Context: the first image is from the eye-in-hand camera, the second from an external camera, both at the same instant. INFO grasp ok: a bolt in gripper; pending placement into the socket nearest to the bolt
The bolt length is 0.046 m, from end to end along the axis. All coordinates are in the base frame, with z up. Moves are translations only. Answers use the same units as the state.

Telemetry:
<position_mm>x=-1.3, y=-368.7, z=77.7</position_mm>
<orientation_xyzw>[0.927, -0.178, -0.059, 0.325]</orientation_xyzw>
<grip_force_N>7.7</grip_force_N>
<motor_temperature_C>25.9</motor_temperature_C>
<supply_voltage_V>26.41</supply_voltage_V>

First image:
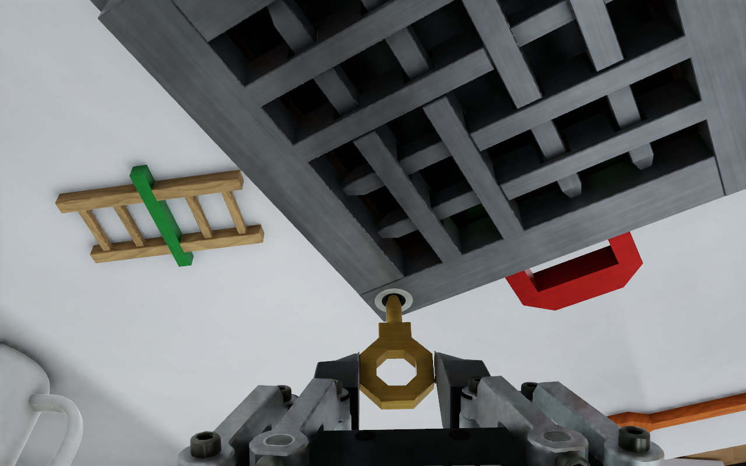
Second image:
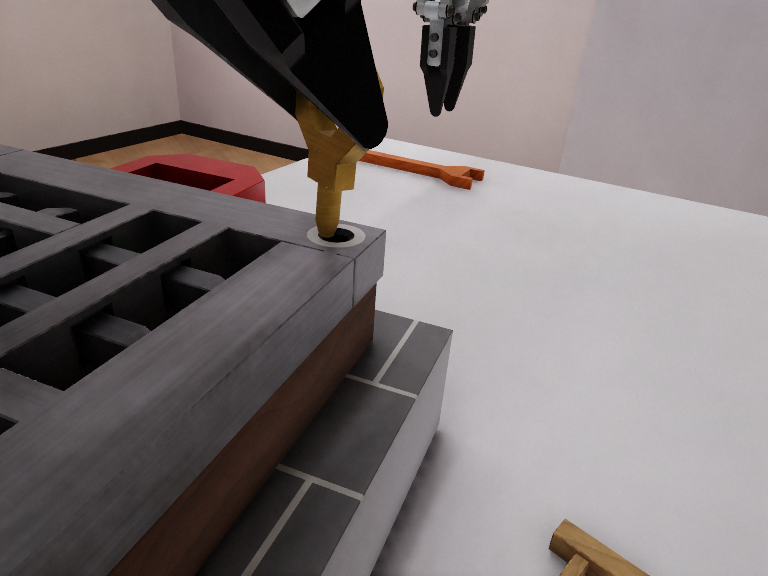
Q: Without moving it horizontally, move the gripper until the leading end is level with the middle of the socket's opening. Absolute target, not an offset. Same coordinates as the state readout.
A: x=-1.3, y=-368.7, z=76.9
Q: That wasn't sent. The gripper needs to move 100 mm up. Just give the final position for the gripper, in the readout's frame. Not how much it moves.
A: x=-1.3, y=-368.7, z=177.7
